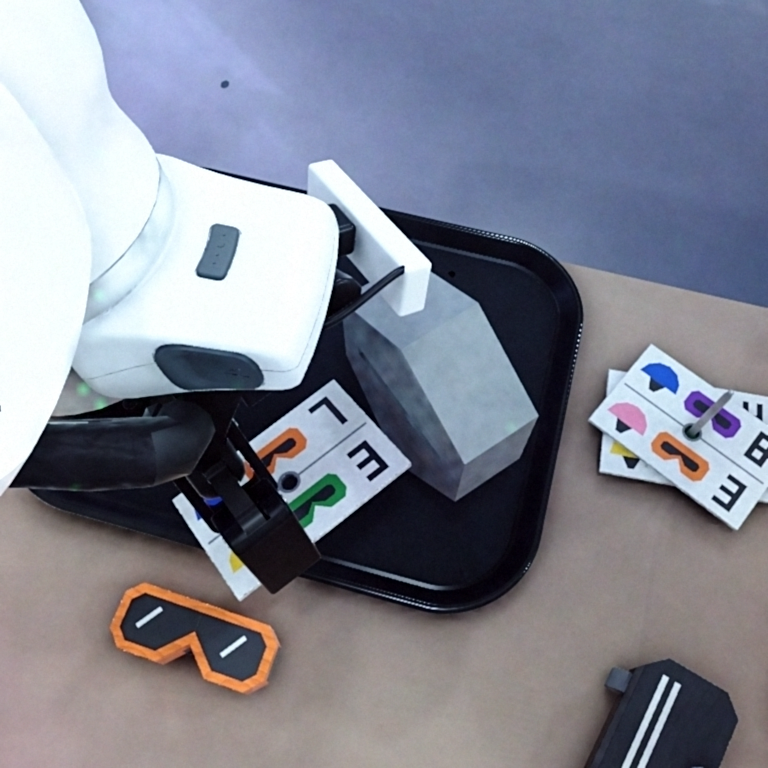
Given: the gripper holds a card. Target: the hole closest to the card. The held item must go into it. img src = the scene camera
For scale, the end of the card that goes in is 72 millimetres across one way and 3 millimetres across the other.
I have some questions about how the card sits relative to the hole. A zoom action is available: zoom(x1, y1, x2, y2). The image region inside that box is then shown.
zoom(130, 210, 520, 600)
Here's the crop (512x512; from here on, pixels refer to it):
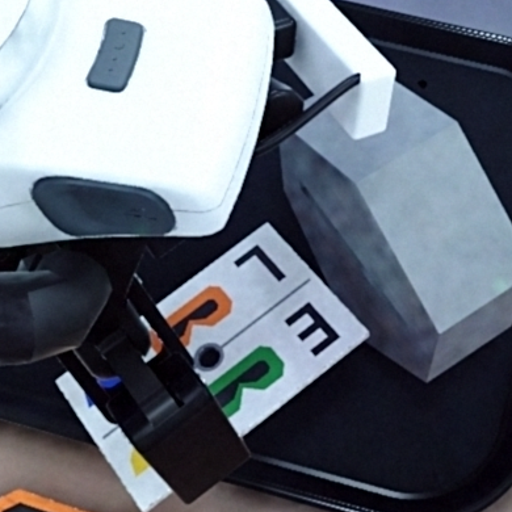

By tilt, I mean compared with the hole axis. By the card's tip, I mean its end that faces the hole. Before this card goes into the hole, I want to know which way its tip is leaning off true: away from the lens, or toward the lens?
Toward the lens

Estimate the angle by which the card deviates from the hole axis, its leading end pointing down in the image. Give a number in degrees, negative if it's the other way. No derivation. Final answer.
-5

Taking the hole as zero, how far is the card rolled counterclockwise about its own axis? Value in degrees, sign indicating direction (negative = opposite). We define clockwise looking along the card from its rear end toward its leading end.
13

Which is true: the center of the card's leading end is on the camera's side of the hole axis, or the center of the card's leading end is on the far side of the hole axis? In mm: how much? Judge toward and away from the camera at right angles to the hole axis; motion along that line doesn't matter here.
Unclear from this view: probably between 3.0 mm to the far side and 14.0 mm to the far side. I'd look again from closer, or from another side.

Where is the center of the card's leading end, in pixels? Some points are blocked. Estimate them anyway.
(316, 276)

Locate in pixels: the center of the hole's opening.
(352, 254)

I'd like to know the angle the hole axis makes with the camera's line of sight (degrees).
77

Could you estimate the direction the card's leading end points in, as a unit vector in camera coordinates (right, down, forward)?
[0.78, -0.59, 0.19]

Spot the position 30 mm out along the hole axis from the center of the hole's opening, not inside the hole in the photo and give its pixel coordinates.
(290, 292)

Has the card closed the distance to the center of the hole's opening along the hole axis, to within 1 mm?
no

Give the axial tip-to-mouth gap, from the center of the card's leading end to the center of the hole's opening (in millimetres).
15.3

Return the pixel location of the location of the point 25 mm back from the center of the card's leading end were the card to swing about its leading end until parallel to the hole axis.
(265, 308)

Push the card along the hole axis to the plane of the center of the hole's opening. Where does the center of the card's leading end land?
(347, 257)

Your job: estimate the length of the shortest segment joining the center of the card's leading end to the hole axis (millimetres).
11.1
